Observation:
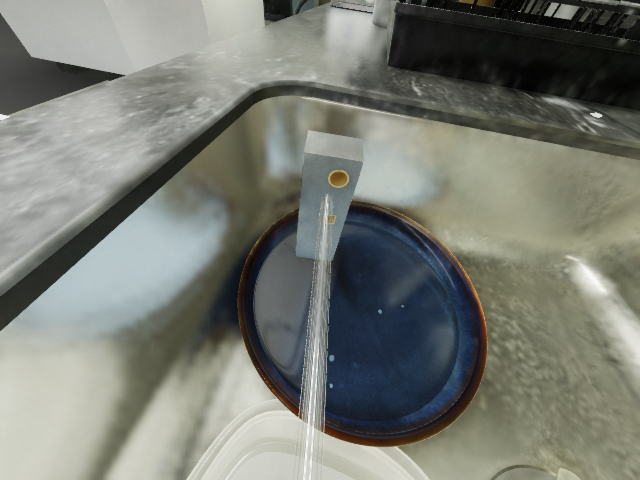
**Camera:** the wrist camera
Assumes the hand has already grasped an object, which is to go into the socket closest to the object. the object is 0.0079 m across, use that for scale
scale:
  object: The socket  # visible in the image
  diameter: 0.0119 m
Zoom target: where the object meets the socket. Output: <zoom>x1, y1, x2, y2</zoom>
<zoom>270, 140, 370, 240</zoom>
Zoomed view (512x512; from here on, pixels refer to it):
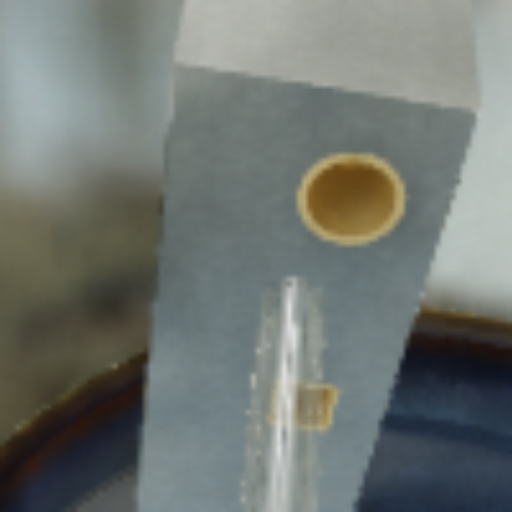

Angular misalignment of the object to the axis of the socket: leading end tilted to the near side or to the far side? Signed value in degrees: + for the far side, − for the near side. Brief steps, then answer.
If it were straight, the object would be seen about 40° from end-on
It's seen about 36° from end-on
Its rear end leans 40 - 36 = 4° to the near side, so its leading end points to the far side
=> 4

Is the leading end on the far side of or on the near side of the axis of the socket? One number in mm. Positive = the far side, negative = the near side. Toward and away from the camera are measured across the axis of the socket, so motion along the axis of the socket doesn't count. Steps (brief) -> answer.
Leading end at [293, 302], socket at [351, 200]
Gap along the axis ≈ 18.0 mm
Pushed straight in, it lands at [299, 215]
Its miss has a component of 17.3 px to the far side
Scale that way ≈ 6.32 px/mm
Offset = 17.3 / 6.32 = 2.7 mm
=> 2.7

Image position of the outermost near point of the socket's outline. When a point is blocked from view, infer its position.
[353, 160]

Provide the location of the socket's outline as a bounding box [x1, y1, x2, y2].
[306, 160, 396, 237]

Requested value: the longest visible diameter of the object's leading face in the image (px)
63

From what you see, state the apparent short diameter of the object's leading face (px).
52

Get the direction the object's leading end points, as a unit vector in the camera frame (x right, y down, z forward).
[0.07, -0.73, 0.68]

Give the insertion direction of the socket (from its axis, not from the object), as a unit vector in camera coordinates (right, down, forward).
[0.07, -0.77, 0.64]

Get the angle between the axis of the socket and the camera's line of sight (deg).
35

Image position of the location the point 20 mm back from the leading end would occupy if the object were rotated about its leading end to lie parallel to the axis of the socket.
[285, 417]

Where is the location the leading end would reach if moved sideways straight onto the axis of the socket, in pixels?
[349, 287]
